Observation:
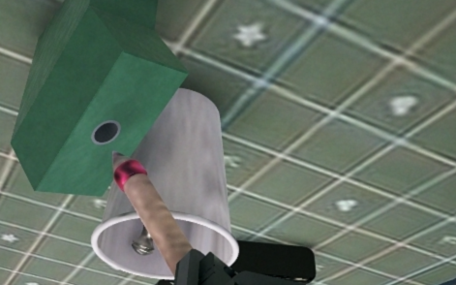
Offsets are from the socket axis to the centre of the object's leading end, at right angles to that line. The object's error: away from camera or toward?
Away from the camera.
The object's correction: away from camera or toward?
Toward the camera.
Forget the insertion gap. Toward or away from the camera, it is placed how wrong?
Too far away from the camera
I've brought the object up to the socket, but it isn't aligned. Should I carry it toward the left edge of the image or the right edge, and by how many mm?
The right edge, 1.6 mm
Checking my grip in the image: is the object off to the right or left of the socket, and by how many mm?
Left, 1.6 mm
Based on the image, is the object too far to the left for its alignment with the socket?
Yes
